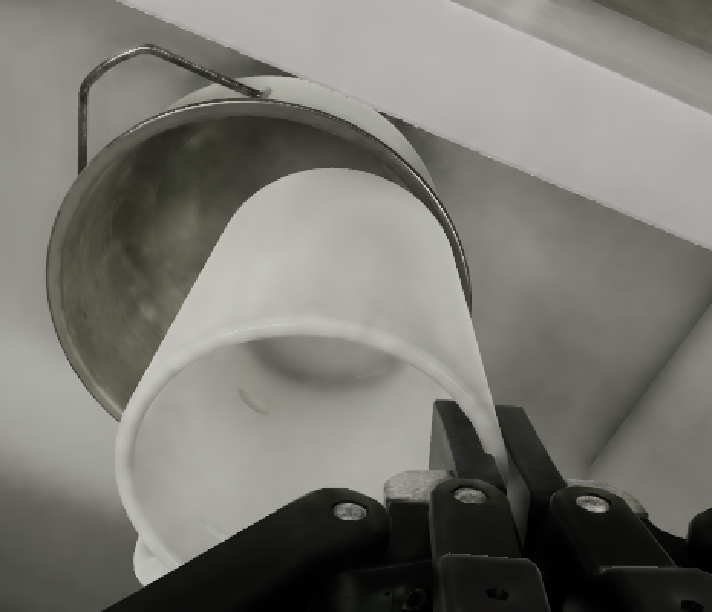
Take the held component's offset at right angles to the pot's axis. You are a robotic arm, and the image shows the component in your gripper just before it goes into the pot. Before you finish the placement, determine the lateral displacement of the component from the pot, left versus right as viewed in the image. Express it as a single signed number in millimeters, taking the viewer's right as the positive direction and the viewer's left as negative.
+19.6 mm
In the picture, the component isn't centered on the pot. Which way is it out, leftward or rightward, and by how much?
Rightward, 19.6 mm
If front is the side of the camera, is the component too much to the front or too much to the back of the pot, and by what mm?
Too much to the front, 16.9 mm.
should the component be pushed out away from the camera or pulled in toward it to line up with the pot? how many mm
pushed out away from the camera, 16.9 mm
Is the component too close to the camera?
Yes.
